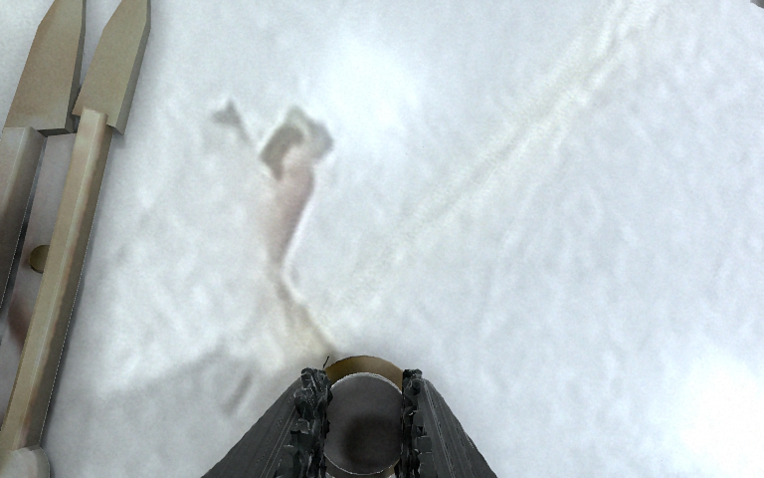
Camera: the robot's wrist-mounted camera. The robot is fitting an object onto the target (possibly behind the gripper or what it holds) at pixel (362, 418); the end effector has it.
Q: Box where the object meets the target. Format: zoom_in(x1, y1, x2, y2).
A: zoom_in(260, 258, 480, 478)
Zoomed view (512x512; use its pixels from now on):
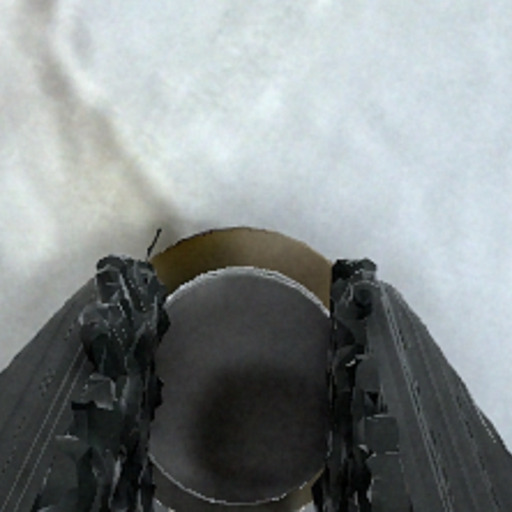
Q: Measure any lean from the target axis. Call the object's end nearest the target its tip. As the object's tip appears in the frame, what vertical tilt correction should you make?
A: Tip tilted down
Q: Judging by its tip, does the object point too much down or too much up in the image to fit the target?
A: up
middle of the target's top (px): [238, 373]
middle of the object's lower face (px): [241, 377]
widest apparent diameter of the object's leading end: 223 px
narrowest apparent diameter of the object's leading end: 214 px
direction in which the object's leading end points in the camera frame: [-0.01, 0.12, 0.99]
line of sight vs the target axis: 5°
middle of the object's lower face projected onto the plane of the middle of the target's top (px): [241, 371]
